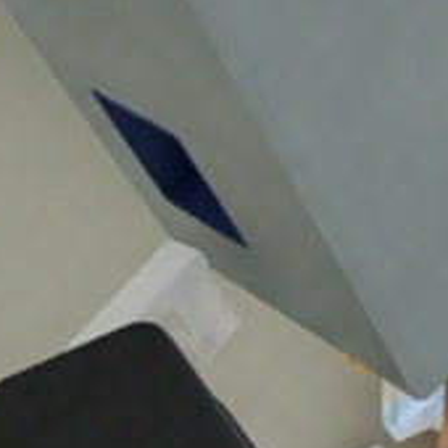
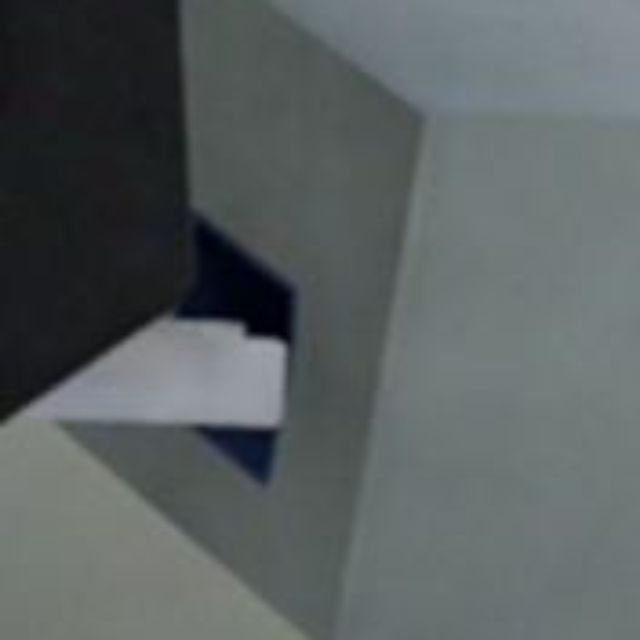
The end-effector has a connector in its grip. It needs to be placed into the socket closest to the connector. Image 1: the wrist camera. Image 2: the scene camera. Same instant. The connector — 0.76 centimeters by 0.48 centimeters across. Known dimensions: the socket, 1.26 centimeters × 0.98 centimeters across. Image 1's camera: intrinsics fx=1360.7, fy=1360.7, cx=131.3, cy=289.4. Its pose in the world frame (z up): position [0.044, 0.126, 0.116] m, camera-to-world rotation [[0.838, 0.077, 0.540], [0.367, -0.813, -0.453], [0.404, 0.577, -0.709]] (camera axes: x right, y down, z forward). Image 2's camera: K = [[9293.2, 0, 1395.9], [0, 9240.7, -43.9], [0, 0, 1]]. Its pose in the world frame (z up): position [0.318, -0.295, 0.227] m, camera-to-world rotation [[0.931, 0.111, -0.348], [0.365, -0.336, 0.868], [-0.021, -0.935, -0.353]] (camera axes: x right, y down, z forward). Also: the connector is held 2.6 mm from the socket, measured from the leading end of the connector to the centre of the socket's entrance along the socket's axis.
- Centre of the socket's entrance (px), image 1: (171, 171)

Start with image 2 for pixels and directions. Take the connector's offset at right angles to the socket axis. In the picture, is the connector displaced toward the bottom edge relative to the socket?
Yes

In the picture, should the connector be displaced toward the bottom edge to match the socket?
No
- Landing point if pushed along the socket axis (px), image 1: (234, 253)
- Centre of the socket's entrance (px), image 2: (229, 347)
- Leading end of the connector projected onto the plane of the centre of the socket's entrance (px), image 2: (309, 375)
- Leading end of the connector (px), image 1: (211, 277)
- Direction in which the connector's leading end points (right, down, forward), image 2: [0.85, 0.06, 0.53]
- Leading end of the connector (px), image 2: (263, 374)

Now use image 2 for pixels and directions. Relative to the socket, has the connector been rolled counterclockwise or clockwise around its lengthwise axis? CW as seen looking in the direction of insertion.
Counterclockwise
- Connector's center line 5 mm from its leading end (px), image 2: (172, 371)

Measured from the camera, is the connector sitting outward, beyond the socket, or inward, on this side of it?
Inward

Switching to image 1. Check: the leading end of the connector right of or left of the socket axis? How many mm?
8 mm right

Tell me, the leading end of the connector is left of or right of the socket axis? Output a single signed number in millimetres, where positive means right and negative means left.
8
